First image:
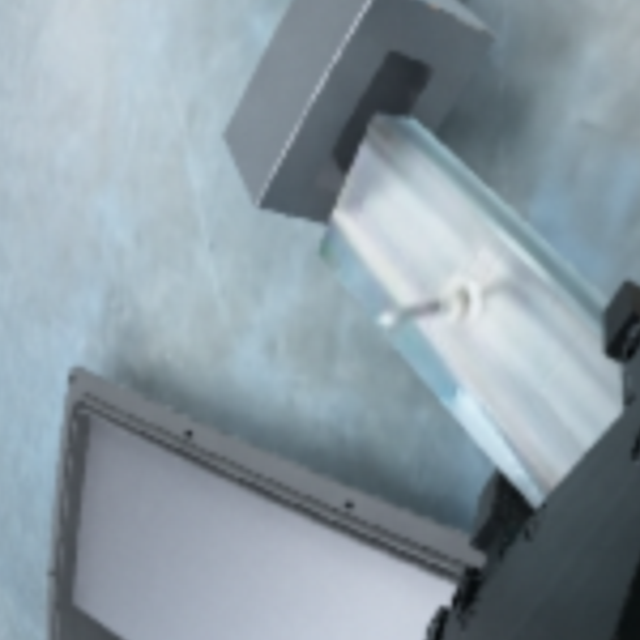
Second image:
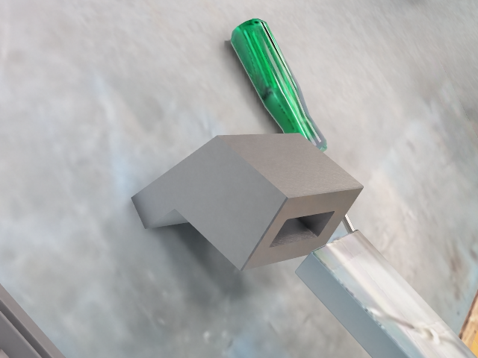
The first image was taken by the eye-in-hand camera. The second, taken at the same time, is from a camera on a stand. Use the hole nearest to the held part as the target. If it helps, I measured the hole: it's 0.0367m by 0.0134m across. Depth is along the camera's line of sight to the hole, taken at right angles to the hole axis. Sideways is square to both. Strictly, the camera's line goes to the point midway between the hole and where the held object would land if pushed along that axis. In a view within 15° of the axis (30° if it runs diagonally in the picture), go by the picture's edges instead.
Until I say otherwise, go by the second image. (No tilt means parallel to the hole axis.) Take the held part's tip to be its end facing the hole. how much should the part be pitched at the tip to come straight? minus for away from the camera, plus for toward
-6°
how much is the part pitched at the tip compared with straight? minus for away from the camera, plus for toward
+6°
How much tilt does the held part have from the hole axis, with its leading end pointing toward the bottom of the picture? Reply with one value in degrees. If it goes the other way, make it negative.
-6
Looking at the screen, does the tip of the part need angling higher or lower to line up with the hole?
Lower
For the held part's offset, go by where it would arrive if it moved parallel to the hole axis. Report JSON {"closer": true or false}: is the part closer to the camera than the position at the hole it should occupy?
{"closer": true}
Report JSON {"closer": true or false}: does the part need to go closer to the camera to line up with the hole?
{"closer": false}
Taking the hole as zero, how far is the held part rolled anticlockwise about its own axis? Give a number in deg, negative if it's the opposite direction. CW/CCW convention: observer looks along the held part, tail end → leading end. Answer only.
6
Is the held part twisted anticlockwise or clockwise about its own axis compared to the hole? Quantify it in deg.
anticlockwise, 6°
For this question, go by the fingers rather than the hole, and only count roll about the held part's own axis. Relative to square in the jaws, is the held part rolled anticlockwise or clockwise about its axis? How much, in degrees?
anticlockwise, 6°
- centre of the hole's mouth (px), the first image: (373, 126)
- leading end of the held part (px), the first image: (363, 185)
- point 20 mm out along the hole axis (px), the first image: (404, 170)
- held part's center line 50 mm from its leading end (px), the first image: (491, 322)
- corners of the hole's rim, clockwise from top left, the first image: (390, 49), (436, 68), (358, 198), (312, 185)
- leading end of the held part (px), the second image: (325, 248)
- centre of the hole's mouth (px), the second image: (303, 228)
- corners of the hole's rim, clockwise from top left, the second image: (286, 219), (335, 210), (318, 237), (268, 247)
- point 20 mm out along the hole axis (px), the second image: (341, 262)
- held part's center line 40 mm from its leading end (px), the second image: (402, 331)
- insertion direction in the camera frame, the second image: [-0.68, -0.61, 0.42]
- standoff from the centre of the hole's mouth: 14.8 mm
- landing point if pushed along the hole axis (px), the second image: (296, 222)
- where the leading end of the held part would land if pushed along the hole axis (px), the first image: (342, 152)
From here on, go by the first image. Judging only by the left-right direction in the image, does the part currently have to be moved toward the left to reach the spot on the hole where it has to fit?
No
